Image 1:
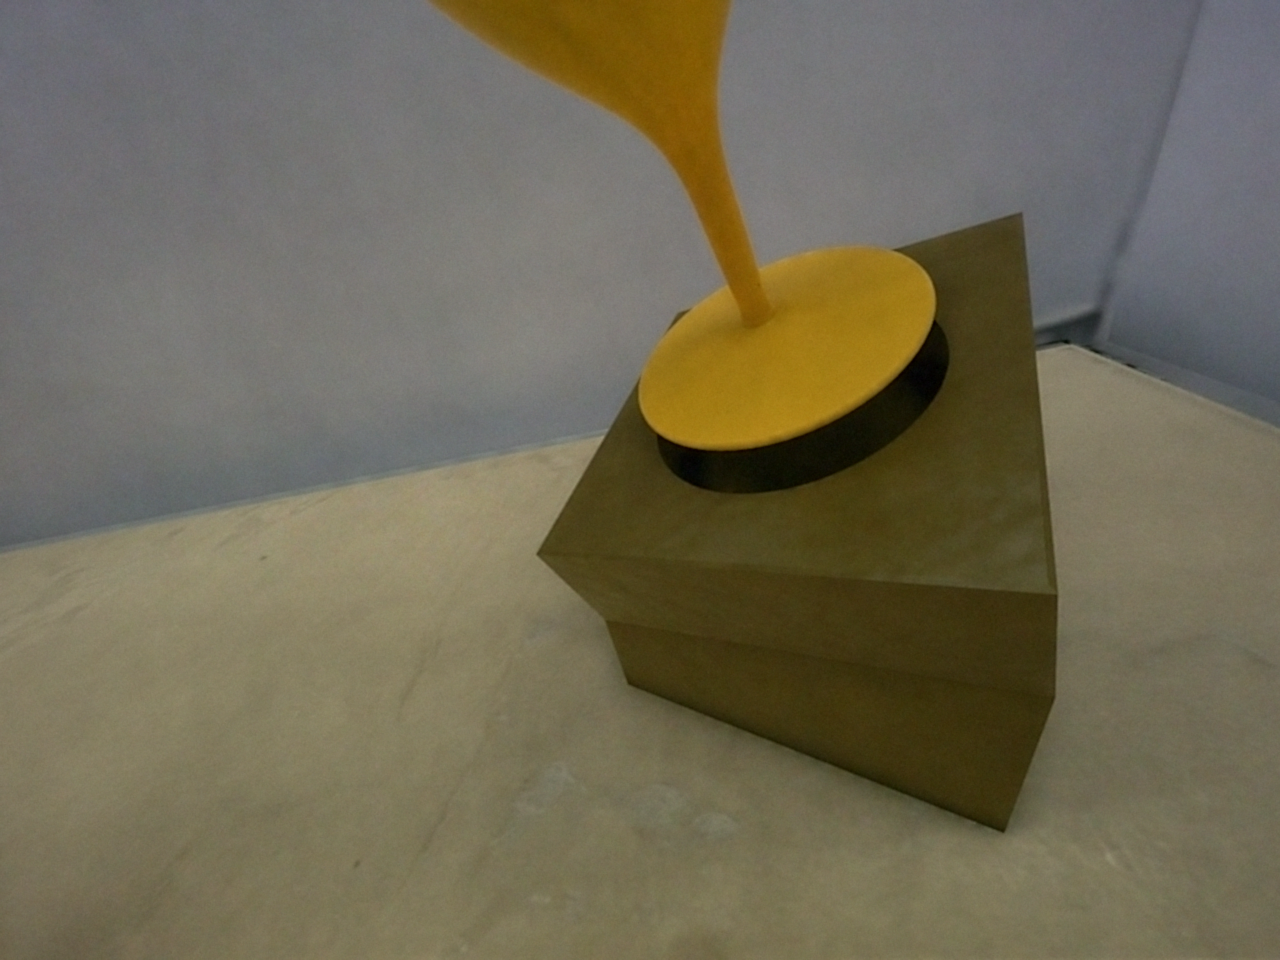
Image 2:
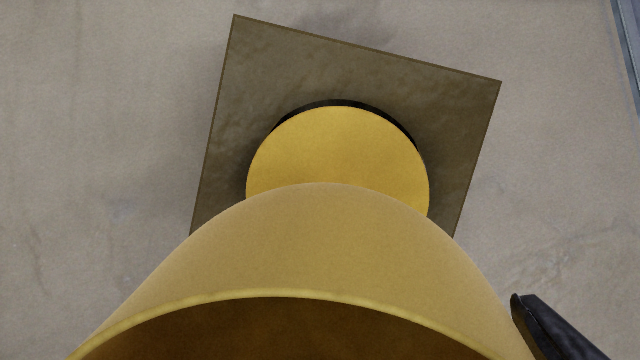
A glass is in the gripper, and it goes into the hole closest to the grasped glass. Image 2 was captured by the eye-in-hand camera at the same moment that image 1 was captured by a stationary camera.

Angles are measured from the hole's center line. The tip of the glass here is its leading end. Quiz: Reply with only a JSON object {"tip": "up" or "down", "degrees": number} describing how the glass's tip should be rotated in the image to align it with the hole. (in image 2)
{"tip": "down", "degrees": 3}

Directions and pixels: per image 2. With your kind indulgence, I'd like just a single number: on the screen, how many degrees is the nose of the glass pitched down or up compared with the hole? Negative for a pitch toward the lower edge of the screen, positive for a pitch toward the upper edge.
+3°
